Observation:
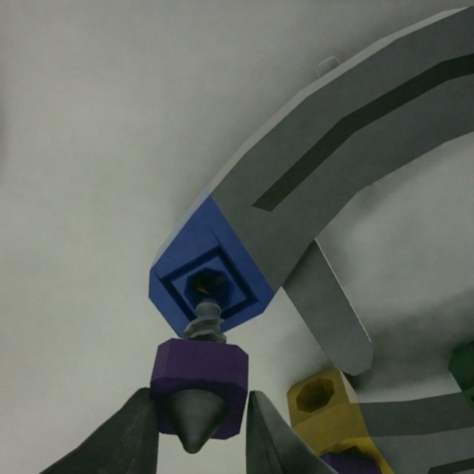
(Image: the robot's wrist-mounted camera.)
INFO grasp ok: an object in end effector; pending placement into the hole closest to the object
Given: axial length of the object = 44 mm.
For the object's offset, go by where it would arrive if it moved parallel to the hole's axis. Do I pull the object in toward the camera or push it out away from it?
Pull it in toward the camera, 3.6 mm.
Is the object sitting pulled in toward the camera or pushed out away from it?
Pushed out away from the camera, 3.6 mm.
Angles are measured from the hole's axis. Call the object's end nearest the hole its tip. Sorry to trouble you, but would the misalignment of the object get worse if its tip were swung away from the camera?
No
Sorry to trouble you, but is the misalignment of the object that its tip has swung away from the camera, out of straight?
No
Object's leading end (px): (209, 304)
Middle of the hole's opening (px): (209, 290)
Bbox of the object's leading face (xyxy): [198, 296, 220, 312]
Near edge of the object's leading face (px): (210, 296)
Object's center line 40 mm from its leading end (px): (193, 433)
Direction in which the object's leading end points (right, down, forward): [0.04, -0.57, 0.82]
